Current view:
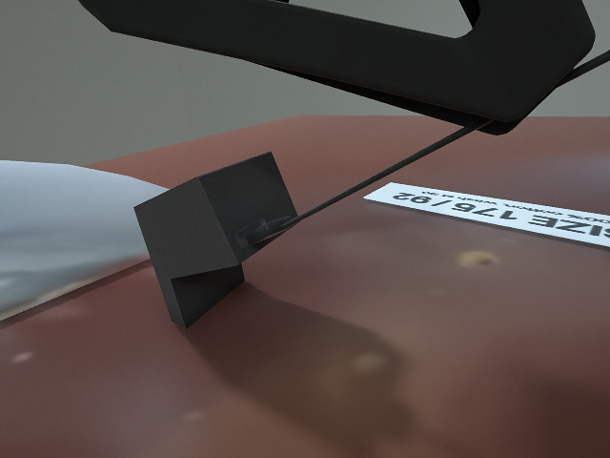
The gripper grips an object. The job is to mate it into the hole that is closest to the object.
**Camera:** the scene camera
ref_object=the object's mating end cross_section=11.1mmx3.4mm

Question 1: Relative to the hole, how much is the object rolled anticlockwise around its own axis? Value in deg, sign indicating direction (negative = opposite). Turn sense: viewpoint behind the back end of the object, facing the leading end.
-9
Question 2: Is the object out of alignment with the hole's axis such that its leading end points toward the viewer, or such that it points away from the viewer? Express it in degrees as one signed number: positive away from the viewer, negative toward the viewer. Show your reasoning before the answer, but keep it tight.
If it were straight, the object would be seen about 45° from end-on
It's seen about 41° from end-on
Its back end leans 45 - 41 = 4° toward the viewer, so its leading end points away from the viewer
So: +4
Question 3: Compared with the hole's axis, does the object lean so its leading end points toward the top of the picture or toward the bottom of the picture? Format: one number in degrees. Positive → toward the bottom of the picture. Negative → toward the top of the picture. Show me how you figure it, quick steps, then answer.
Leading end at [257, 236]
50 mm back along its center line: [401, 159]
If it were straight, that would be at [421, 193]
The difference has a component of 38.2 px toward the top of the picture
At about 4.81 px/mm, that's 38.2 / 4.81 = 7.9 mm
Its back end leans asin(7.9 / 50) = 9° that way, so its leading end points toward the bottom of the picture
So: +9
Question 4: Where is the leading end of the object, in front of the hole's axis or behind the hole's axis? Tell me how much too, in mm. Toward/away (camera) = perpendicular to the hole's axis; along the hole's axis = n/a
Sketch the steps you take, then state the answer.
Leading end at [257, 236], hole at [252, 232]
Gap along the axis ≈ 1.5 mm
Pushed straight in, it lands at [254, 237]
Its miss has a component of 0.2 px away from the viewer
Scale that way ≈ 2.37 px/mm
Offset = 0.2 / 2.37 = 0.1 mm
So: 0.1 mm behind
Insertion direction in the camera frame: [-0.78, 0.20, 0.60]
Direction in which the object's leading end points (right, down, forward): [-0.67, 0.33, 0.66]
